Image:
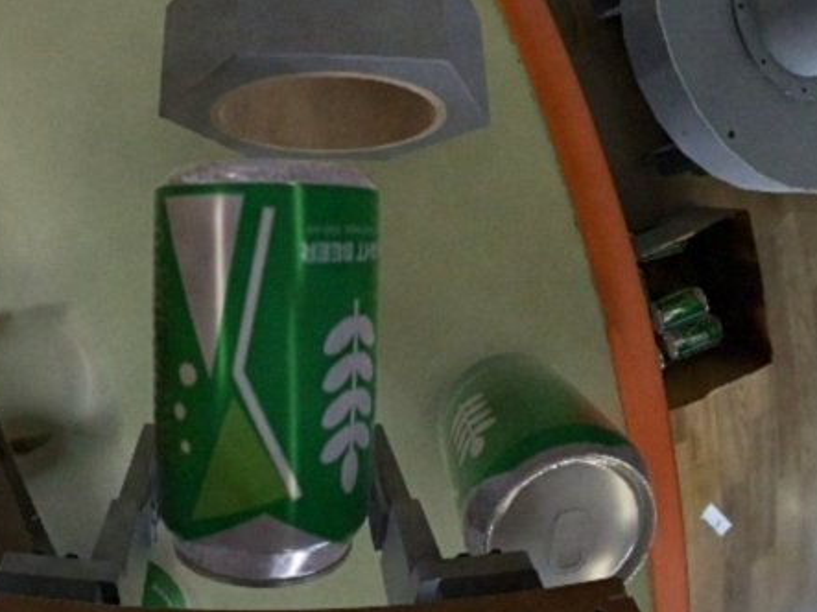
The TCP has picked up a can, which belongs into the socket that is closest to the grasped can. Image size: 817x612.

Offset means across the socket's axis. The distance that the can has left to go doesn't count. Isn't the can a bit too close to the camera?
Yes

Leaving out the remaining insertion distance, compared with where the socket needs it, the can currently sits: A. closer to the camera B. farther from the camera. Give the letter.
A

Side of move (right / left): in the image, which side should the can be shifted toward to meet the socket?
Right

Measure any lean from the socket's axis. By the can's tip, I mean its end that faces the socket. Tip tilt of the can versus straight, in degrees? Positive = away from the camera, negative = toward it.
-10°

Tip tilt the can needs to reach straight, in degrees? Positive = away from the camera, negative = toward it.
+10°
